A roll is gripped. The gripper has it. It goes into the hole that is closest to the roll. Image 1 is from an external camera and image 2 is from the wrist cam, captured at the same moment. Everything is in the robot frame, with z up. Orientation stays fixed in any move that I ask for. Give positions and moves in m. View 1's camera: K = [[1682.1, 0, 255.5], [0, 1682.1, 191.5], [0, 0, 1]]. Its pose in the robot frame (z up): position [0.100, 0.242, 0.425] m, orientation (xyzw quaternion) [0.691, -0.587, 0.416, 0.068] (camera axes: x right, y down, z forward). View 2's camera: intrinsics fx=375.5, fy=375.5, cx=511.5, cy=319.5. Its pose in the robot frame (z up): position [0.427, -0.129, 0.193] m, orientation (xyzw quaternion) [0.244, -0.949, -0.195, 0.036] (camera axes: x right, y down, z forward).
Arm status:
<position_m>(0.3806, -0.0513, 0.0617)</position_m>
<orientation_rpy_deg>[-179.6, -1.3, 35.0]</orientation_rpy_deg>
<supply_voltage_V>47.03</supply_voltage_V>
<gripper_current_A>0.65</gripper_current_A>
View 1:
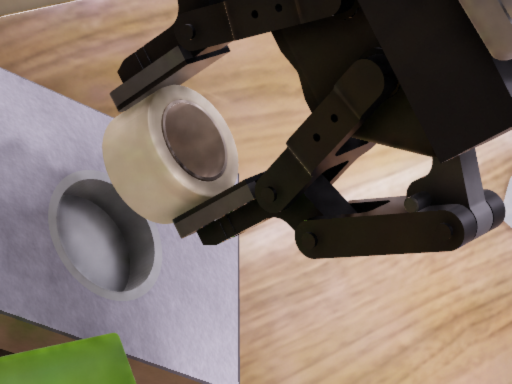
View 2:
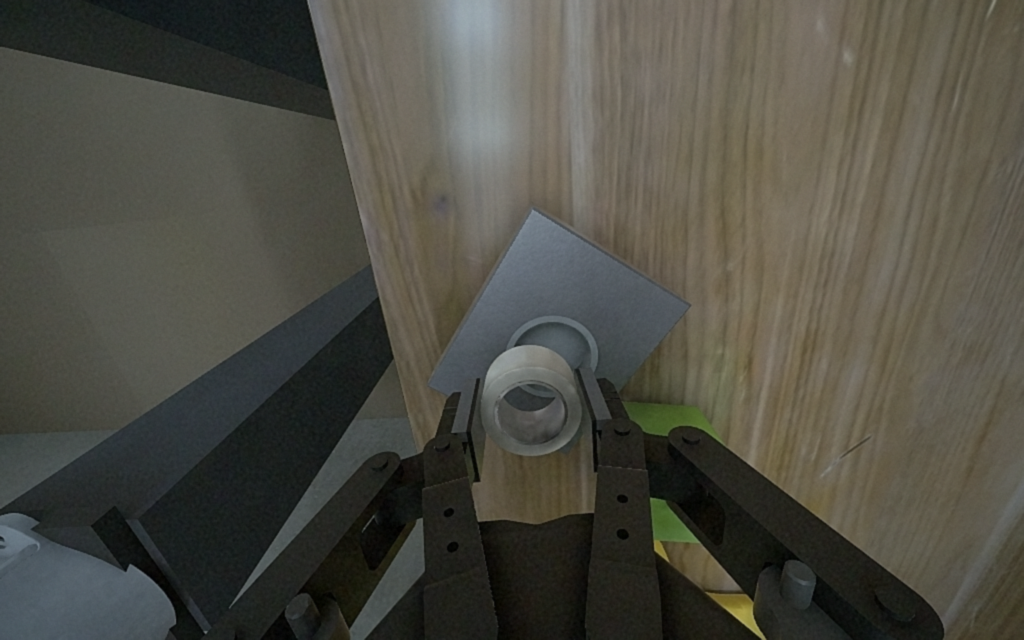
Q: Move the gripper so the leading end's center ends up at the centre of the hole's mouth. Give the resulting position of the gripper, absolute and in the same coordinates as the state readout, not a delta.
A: (0.3696, -0.0557, 0.0337)
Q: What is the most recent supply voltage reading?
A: 47.03 V
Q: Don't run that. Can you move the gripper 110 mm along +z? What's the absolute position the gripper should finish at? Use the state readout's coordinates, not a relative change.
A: (0.3806, -0.0513, 0.1717)
